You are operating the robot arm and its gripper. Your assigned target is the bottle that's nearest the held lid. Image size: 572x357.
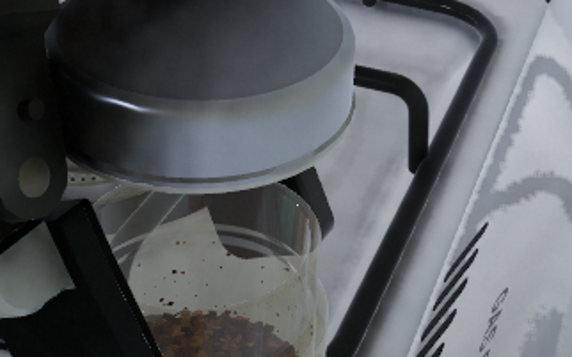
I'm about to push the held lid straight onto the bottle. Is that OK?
Yes. It's lined up and straight, so guide it straight on.
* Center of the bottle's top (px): (200, 234)
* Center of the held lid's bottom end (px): (203, 104)
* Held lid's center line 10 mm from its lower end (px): (204, 48)
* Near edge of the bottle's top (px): (198, 317)
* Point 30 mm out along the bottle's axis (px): (203, 75)
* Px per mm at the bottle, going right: 6.4
